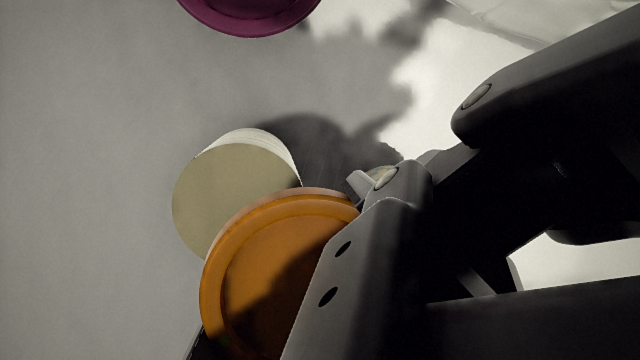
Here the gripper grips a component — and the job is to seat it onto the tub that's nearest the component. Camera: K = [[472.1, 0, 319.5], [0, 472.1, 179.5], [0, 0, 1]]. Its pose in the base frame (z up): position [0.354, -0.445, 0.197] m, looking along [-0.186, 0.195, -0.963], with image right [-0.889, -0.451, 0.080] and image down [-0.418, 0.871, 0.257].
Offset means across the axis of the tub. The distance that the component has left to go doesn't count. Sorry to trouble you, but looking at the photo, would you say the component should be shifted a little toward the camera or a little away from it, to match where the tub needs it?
toward

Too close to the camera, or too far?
Too far.
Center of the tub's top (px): (239, 208)
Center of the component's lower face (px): (304, 284)

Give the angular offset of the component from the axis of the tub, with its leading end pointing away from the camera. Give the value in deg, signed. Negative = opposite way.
2

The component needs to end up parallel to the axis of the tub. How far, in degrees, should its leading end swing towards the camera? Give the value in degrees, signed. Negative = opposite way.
2

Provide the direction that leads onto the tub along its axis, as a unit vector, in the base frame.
[0.00, 0.00, -1.00]

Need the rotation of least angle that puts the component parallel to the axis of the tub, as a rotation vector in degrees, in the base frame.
[-3, 3, 0]
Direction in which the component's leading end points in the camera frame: [-0.15, -0.23, 0.96]

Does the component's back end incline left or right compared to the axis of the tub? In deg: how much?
Right, 4°

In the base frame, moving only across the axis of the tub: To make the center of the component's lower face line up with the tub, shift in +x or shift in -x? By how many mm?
+x, 21 mm
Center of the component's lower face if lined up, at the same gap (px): (226, 257)
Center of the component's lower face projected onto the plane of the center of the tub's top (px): (299, 230)

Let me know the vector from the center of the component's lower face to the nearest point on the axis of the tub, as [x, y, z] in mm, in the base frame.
[20.5, 1.4, 0.0]
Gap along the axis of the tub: 38 mm
